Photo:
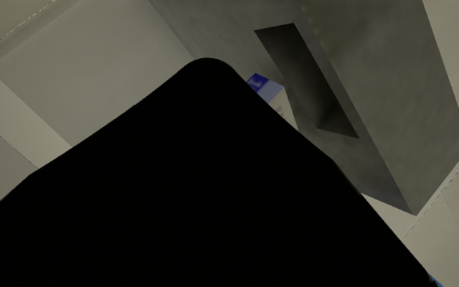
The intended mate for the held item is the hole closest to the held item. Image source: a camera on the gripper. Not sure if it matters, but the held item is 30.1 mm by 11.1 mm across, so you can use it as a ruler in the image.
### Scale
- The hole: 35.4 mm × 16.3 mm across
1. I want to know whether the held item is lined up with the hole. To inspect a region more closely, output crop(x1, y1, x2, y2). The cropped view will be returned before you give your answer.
crop(190, 0, 410, 220)
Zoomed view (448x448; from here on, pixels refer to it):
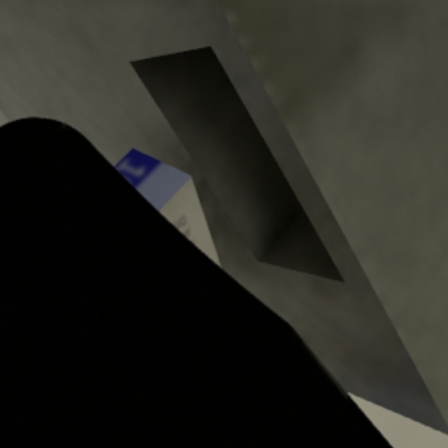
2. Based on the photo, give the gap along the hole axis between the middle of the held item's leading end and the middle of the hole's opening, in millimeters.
4.2 mm
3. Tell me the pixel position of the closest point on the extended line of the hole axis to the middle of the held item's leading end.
(216, 196)
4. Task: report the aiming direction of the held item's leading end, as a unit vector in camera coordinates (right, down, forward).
[0.69, -0.70, 0.18]
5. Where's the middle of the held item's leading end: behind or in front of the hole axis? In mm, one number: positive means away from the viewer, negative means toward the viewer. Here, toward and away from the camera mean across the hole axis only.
15.8
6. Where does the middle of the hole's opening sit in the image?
(238, 173)
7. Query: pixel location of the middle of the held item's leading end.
(187, 232)
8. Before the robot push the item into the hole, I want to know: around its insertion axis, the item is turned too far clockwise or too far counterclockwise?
Too far clockwise
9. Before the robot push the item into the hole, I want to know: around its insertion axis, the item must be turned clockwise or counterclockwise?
Counterclockwise
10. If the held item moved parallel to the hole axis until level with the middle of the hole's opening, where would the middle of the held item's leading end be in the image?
(206, 212)
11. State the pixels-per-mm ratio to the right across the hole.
8.0
